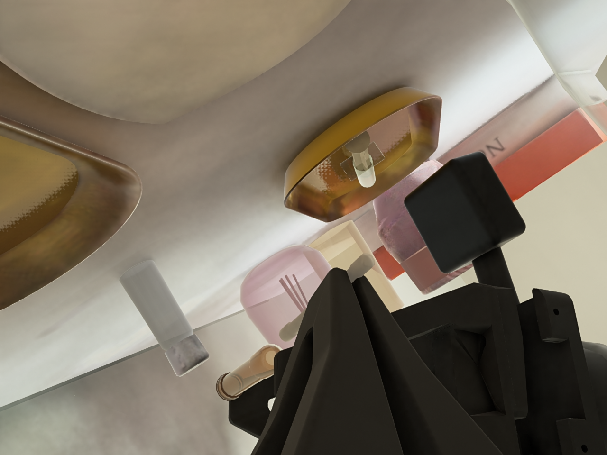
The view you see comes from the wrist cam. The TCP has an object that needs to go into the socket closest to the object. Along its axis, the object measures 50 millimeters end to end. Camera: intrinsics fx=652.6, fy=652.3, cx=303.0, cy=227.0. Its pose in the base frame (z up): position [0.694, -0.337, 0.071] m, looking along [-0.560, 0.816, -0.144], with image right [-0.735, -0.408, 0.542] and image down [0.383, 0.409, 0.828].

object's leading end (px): (285, 334)
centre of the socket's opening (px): (272, 358)
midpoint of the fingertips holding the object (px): (337, 285)
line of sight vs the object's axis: 29°
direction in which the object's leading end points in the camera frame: [-0.38, 0.46, 0.80]
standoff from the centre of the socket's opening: 25 mm
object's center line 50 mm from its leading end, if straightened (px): (366, 261)
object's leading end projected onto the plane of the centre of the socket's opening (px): (257, 360)
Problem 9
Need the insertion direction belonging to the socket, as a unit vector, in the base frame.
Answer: [0.00, 1.00, 0.06]
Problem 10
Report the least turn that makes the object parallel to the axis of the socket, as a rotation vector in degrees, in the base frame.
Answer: [0, 0, 0]
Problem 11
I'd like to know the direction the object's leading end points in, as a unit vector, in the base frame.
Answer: [0.01, 1.00, 0.06]
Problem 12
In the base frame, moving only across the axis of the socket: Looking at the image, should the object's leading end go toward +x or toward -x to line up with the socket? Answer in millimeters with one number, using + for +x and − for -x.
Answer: -5
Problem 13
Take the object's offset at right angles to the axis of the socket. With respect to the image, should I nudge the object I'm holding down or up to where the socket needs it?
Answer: up
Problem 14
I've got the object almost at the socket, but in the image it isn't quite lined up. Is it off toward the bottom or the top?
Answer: bottom
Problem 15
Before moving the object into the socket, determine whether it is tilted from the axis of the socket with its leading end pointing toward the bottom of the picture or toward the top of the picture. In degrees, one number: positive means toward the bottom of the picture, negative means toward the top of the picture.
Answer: 0
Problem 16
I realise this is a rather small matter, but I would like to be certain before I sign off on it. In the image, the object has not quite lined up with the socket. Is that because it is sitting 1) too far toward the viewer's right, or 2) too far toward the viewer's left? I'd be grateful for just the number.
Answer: 2
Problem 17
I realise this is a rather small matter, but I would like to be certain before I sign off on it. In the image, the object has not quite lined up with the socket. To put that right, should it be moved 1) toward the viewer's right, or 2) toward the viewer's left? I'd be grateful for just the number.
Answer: 1
